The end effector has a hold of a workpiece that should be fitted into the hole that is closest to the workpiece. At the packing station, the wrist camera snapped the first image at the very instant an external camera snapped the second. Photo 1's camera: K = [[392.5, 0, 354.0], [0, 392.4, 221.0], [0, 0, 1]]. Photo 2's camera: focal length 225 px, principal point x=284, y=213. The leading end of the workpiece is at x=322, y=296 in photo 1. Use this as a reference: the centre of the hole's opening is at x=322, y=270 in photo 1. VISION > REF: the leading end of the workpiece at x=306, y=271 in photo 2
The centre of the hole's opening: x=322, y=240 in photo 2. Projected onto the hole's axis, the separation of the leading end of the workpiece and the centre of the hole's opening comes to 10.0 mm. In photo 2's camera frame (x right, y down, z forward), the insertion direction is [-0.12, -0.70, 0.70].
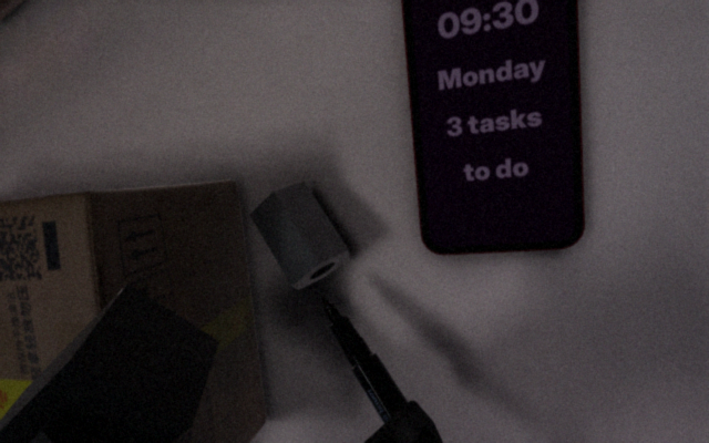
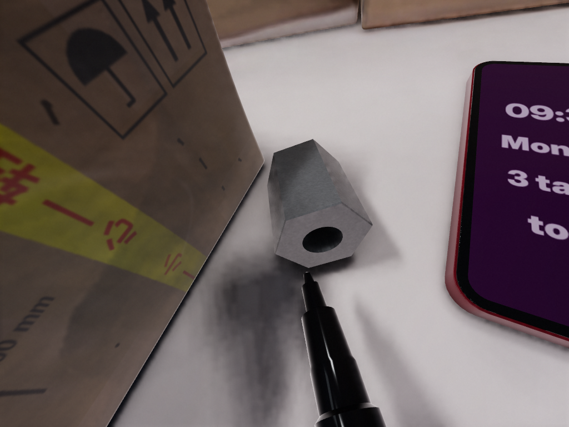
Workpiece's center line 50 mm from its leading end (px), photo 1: x=380, y=387
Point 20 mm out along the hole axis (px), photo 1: x=344, y=305
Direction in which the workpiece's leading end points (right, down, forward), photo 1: [-0.55, -0.76, 0.34]
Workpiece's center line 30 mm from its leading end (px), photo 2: x=336, y=377
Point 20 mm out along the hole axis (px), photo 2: x=338, y=293
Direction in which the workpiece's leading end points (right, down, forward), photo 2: [-0.16, -0.63, 0.76]
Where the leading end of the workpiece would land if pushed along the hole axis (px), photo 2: x=301, y=247
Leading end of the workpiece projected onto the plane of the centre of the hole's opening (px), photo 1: x=311, y=279
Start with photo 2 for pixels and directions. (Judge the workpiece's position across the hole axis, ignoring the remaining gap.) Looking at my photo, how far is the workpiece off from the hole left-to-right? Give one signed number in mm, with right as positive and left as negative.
-8.2 mm
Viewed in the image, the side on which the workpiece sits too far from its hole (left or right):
Left
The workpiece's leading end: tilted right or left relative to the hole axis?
Left
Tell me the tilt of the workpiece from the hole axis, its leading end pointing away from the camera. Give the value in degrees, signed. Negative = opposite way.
4
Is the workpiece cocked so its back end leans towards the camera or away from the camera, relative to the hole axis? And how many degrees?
Towards, 4°
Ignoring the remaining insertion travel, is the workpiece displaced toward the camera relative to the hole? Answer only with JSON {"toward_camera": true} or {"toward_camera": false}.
{"toward_camera": false}
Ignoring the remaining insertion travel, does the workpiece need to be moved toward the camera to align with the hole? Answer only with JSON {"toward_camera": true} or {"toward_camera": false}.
{"toward_camera": true}
